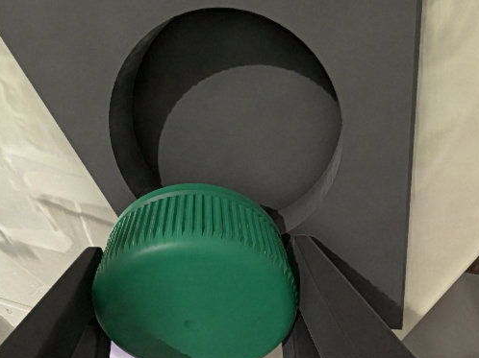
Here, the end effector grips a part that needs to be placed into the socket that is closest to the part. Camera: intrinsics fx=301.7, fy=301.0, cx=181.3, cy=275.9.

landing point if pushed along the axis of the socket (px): (202, 245)
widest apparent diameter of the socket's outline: 244 px
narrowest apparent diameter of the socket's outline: 228 px
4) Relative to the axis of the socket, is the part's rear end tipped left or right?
right
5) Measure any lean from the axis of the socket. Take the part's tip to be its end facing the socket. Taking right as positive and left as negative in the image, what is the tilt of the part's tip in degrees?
-12°
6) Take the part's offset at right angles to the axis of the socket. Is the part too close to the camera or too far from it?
Too far
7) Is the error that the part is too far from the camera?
Yes
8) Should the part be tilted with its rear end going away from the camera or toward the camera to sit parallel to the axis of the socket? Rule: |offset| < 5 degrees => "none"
away
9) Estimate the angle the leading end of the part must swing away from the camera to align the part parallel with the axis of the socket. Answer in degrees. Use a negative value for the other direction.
-12
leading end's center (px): (194, 265)
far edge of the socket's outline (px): (181, 234)
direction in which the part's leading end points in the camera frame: [0.07, -0.67, 0.74]
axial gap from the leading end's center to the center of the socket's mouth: 7.5 mm
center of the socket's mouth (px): (213, 159)
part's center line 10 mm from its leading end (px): (192, 293)
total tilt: 17 degrees
